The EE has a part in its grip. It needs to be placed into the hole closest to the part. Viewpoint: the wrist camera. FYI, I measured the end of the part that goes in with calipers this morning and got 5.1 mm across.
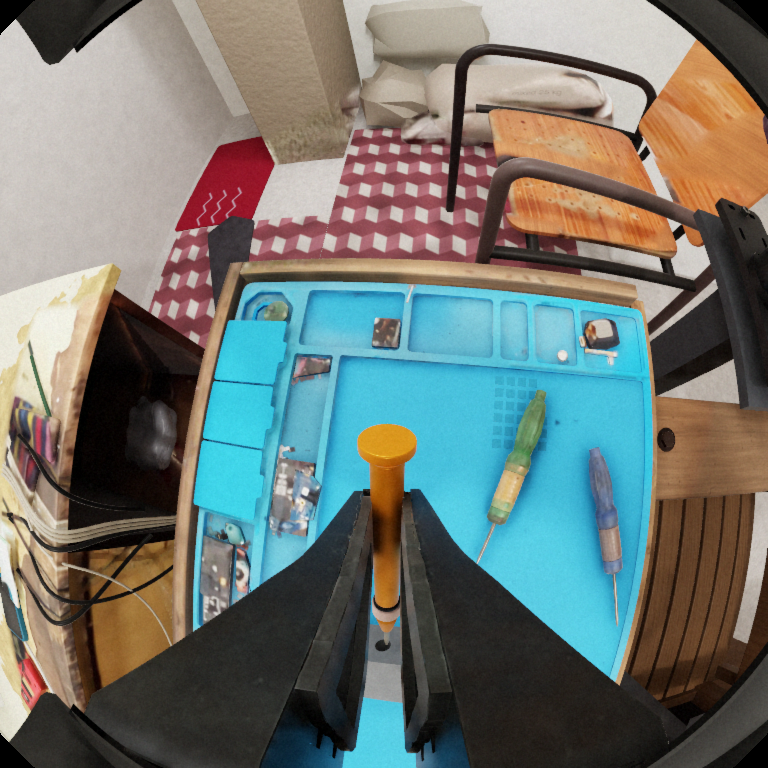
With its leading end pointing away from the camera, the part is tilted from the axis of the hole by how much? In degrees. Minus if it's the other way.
17
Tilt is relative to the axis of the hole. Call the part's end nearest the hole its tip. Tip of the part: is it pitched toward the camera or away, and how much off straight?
Away, 17°
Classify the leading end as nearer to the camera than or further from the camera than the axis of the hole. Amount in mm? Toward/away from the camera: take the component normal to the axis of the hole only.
nearer, 5.5 mm
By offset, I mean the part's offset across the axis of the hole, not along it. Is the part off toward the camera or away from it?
toward
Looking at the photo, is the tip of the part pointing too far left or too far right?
It's pointing too far left.
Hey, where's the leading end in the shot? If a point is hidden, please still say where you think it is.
(386, 644)
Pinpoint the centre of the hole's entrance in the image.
(382, 645)
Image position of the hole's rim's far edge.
(380, 639)
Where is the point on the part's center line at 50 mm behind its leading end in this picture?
(386, 588)
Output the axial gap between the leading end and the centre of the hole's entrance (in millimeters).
6.8 mm
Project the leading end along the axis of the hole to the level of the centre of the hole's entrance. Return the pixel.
(389, 652)
